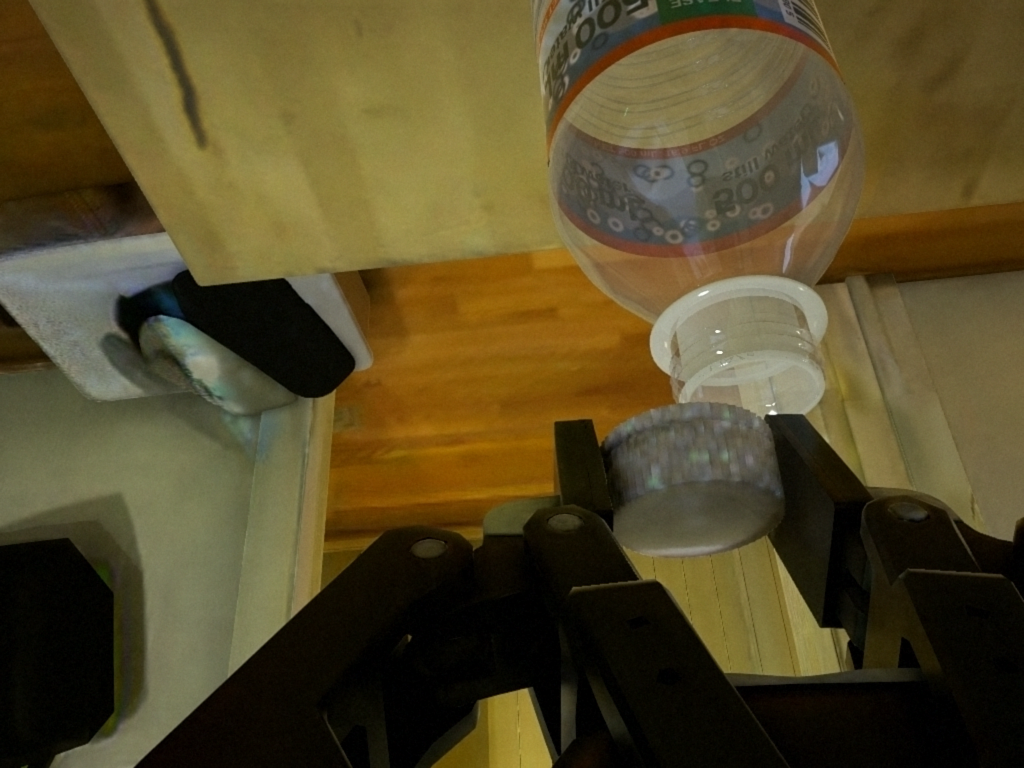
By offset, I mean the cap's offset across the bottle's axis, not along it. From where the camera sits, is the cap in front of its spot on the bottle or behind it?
behind
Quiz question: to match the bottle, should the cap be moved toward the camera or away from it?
Toward it
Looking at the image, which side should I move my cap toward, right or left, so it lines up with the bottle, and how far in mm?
Right, 13.1 mm
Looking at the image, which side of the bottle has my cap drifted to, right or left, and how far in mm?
Left, 13.1 mm
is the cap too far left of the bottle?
yes
